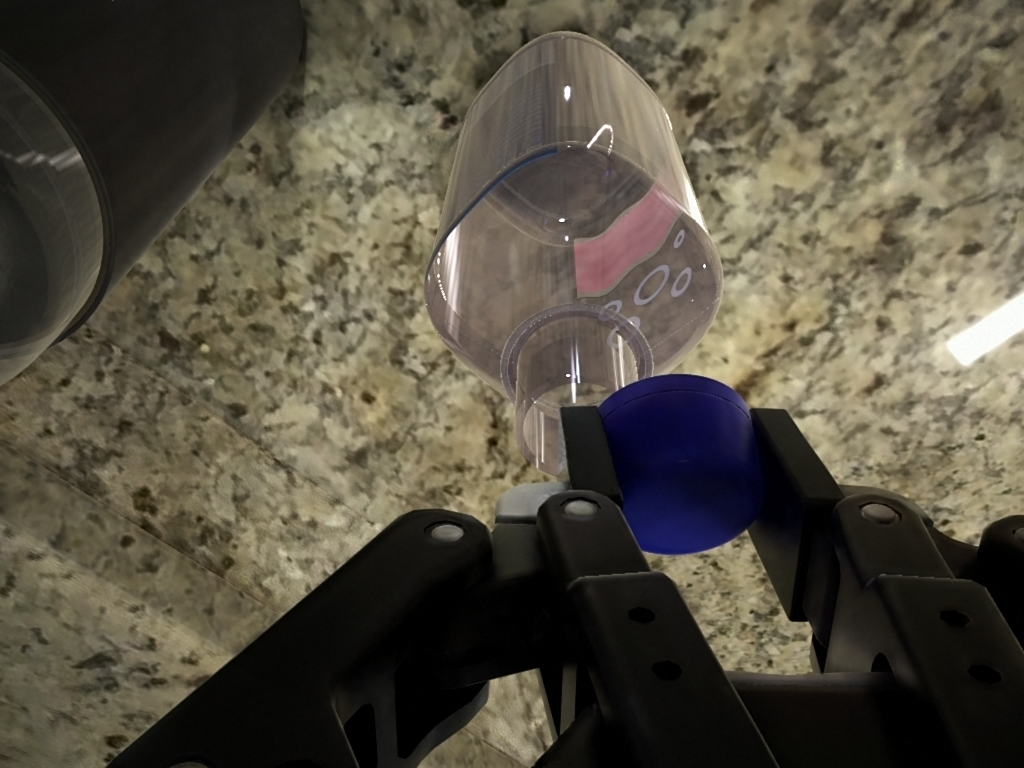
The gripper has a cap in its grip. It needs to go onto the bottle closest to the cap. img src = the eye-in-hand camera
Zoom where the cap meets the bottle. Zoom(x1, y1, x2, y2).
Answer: zoom(390, 150, 860, 620)
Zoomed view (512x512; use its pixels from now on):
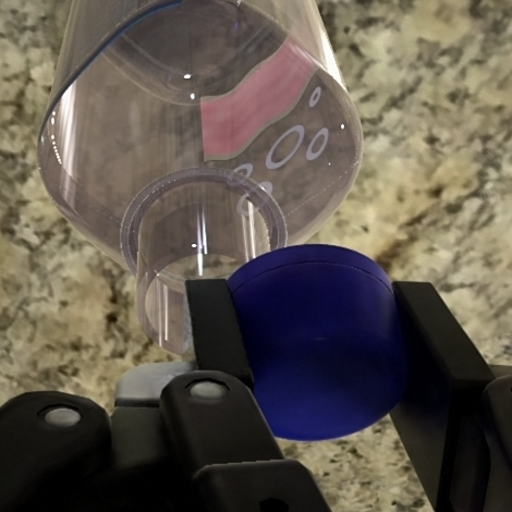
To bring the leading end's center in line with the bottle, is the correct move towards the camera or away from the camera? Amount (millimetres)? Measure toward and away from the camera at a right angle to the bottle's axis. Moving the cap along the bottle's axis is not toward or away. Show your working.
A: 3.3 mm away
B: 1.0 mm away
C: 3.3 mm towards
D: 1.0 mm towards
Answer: Leading end at [303, 303], bottle at [206, 304]
Gap along the axis ≈ 4.2 mm
Pushed straight on, it lands at [300, 289]
Its miss has a component of 4.6 px towards the camera
Scale that way ≈ 4.58 px/mm
Offset = 4.6 / 4.58 = 1.0 mm
Final answer: B
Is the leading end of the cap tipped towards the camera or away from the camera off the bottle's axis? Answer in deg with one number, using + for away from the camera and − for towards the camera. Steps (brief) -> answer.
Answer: If it were straight, the cap would be seen about 37° from end-on
It's seen about 50° from end-on
Its back end leans 50 - 37 = 13° away from the camera, so its leading end points towards the camera
Final answer: -13
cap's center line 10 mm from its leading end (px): [310, 349]
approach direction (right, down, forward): [0.03, -0.55, 0.83]
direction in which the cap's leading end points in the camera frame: [0.00, -0.72, 0.69]
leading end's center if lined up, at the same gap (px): [207, 318]
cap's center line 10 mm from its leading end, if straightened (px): [310, 340]
